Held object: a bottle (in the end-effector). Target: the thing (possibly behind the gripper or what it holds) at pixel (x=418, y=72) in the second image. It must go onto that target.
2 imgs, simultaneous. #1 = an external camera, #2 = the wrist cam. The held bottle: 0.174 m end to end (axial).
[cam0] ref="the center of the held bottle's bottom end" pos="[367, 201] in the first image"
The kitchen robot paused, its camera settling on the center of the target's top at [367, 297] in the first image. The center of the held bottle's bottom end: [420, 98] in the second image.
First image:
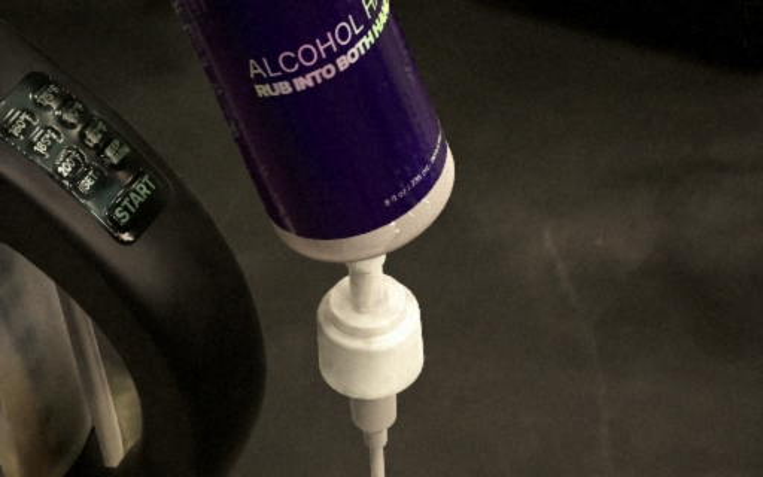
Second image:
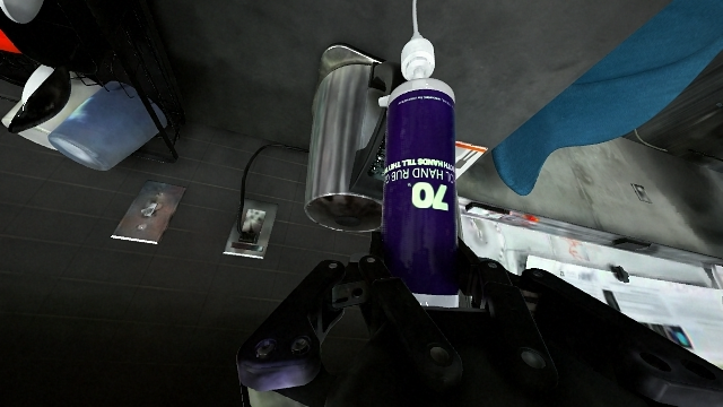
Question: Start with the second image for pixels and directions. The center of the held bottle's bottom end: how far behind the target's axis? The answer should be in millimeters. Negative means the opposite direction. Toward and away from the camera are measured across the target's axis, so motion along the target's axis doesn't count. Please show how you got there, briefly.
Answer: The second image: leading end at [420, 98], target at [418, 72]
The first image: leading end at [367, 201], target at [367, 297]
Let g be the gap along the axis, d the offset away from the second image's camera, and s the offset to the right in the second image
s ≈ 0.0 mm
In the second image it looks 17.3 mm out along the axis: 0.55 g + 0.84 d = 17.3
In the first image it looks 23.6 mm out along the axis: 0.69 g - 0.09 d - 0.72 s = 23.6
Solving: g = 34.0 mm, d = -1.7 mm
Answer: -1.7
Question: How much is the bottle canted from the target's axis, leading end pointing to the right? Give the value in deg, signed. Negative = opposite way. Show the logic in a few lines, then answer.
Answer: Leading end at [420, 98]
50 mm back along its center line: [418, 161]
If it were straight, that would be at [423, 151]
The difference has a component of 5.4 px to the left
At about 1.57 px/mm, that's 5.4 / 1.57 = 3.4 mm
Its rear end leans asin(3.4 / 50) = 4° that way, so its leading end points to the right
Answer: 4
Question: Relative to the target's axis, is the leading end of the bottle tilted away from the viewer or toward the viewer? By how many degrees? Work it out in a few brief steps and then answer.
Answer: If it were straight, the bottle would be seen about 38° from end-on
It's seen about 53° from end-on
Its rear end leans 53 - 38 = 15° away from the viewer, so its leading end points toward the viewer
Answer: 15° toward
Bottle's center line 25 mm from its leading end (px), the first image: [336, 129]
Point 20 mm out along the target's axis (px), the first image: [363, 242]
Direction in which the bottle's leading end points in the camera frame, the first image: [0.29, 0.69, 0.66]
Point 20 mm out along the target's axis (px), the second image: [419, 88]
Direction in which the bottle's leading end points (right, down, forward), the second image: [0.07, -0.97, 0.24]
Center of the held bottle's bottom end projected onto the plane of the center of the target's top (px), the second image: [418, 70]
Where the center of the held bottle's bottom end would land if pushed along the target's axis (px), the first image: [373, 296]
